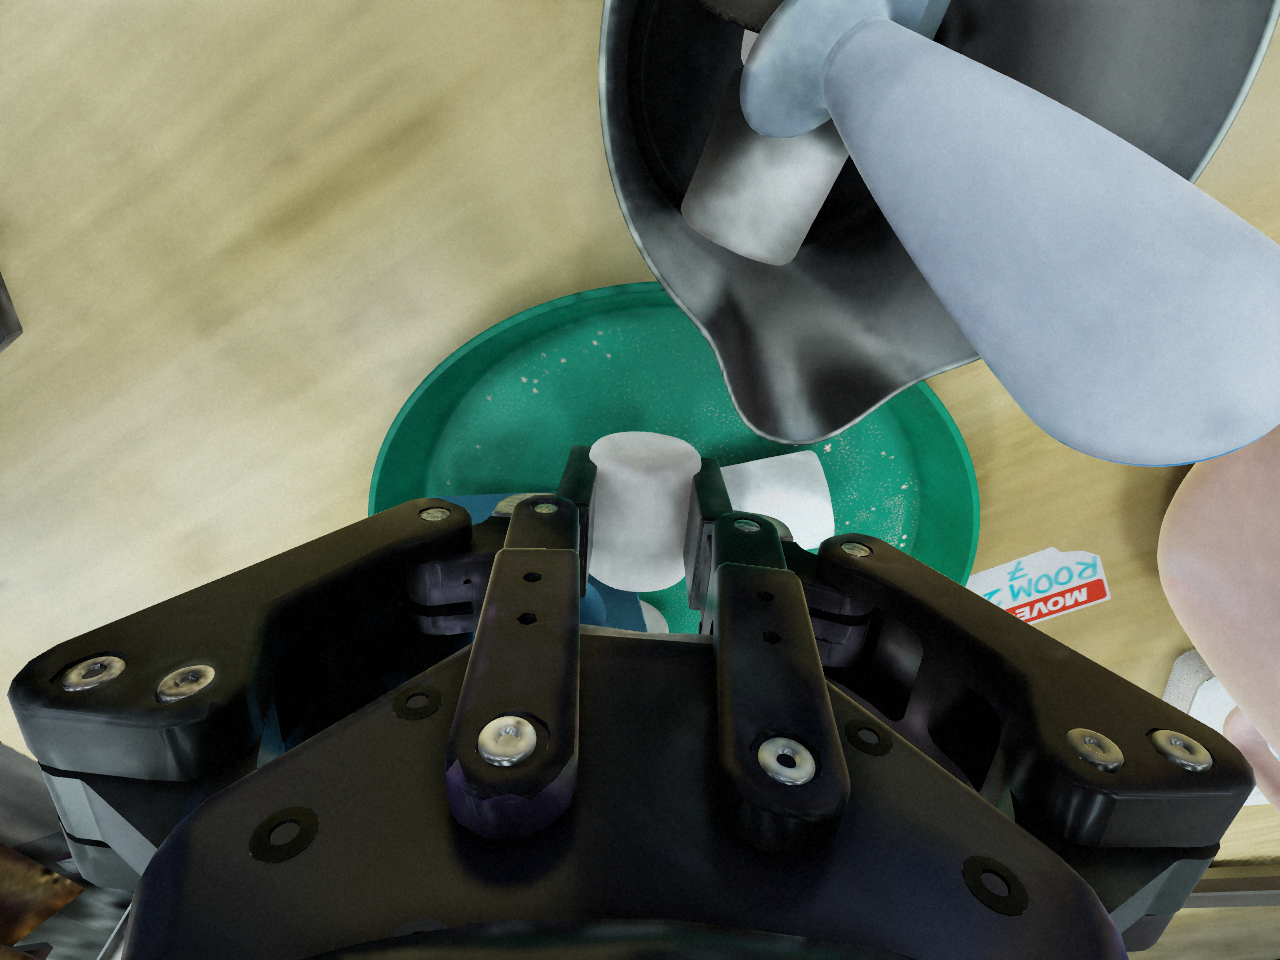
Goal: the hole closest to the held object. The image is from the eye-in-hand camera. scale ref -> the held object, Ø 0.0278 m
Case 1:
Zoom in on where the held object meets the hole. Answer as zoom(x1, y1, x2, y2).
zoom(360, 380, 790, 810)
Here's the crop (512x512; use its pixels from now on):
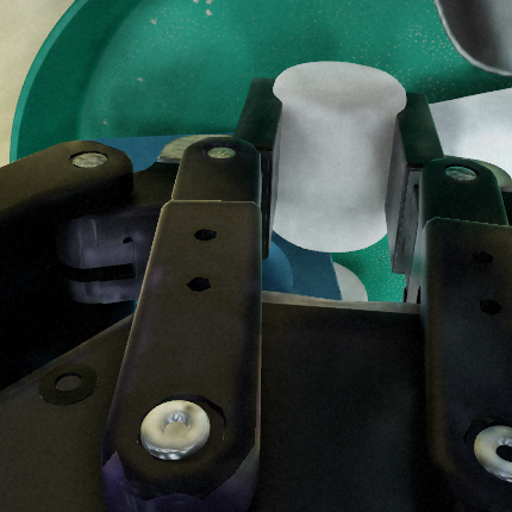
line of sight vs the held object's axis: 57.1°
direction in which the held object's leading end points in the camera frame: [-0.08, 0.90, 0.42]
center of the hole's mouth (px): (215, 278)
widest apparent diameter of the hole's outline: 158 px
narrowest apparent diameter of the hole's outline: 116 px
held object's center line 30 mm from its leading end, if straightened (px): (339, 104)

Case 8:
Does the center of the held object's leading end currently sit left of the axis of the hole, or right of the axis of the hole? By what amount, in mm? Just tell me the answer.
right, 23 mm

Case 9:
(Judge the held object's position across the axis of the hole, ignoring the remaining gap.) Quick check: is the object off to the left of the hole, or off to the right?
It's off to the right.

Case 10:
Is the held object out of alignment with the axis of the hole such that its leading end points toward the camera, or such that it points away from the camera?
toward

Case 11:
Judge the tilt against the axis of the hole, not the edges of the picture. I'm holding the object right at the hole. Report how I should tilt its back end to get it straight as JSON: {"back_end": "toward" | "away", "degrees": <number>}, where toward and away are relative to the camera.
{"back_end": "toward", "degrees": 9.4}
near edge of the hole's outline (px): (206, 342)
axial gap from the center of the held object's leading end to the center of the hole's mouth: 4 mm
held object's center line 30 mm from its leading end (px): (339, 93)
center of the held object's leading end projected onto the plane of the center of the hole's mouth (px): (326, 233)
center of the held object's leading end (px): (328, 219)

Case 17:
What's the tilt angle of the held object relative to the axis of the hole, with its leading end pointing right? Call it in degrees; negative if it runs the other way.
-0.5
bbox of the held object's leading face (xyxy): [265, 187, 390, 256]

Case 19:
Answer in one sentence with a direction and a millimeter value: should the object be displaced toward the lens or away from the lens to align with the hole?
It should be displaced 14 mm toward the lens.

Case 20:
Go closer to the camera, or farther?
Closer.
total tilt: 9.4°
